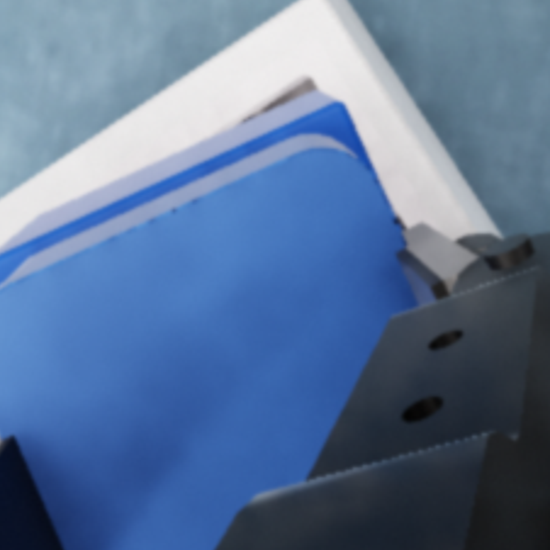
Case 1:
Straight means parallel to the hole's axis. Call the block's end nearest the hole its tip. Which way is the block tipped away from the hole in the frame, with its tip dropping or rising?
dropping

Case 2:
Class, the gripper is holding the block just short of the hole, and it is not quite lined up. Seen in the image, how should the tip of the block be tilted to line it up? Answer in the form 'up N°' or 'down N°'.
up 2°

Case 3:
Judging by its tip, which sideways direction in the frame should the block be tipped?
Right

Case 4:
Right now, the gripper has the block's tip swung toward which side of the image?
Left

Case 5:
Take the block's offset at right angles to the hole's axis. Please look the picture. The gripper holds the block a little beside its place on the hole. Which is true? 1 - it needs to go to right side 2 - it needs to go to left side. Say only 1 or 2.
1

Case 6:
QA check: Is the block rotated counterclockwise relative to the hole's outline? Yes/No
No
